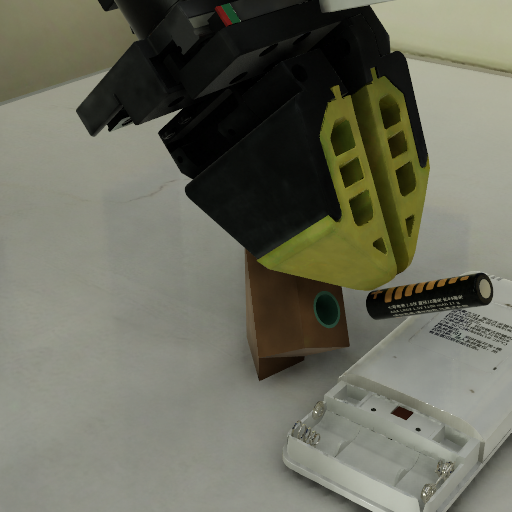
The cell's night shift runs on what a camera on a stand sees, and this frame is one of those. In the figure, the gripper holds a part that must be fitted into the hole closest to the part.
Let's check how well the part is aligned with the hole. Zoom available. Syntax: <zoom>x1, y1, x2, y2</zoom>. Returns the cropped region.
<zoom>292, 170, 512, 390</zoom>
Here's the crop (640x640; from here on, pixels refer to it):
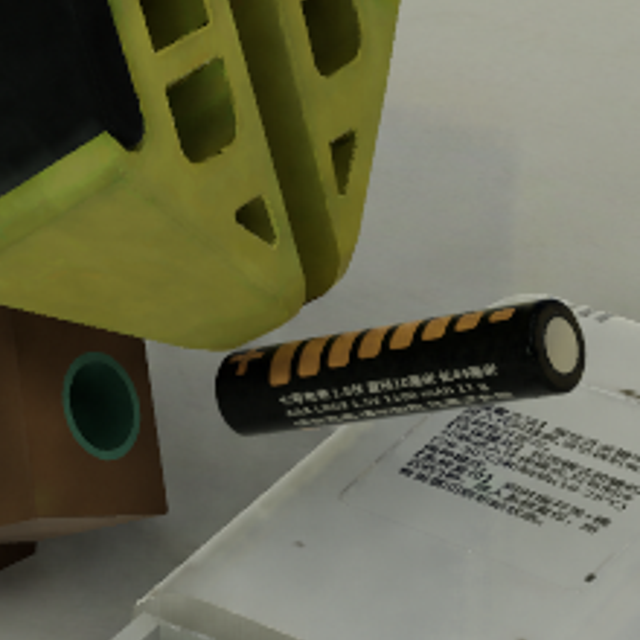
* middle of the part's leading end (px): [233, 395]
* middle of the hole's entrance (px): [101, 405]
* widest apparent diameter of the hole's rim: 91 px
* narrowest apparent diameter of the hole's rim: 62 px
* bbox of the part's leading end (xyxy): [205, 353, 261, 437]
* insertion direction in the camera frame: [-0.65, 0.22, 0.72]
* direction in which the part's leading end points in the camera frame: [-0.67, 0.16, 0.72]
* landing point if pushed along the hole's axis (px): [115, 424]
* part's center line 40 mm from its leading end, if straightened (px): [517, 325]

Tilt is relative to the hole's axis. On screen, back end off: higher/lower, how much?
Lower, 4°

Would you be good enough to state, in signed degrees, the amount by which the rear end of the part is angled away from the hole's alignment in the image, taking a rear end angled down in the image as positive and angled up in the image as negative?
+4°

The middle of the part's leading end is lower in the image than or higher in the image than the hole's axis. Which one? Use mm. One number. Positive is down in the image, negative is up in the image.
3

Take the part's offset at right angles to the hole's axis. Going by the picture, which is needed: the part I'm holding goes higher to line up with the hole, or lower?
higher

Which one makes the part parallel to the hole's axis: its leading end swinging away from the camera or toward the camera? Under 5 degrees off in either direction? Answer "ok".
ok
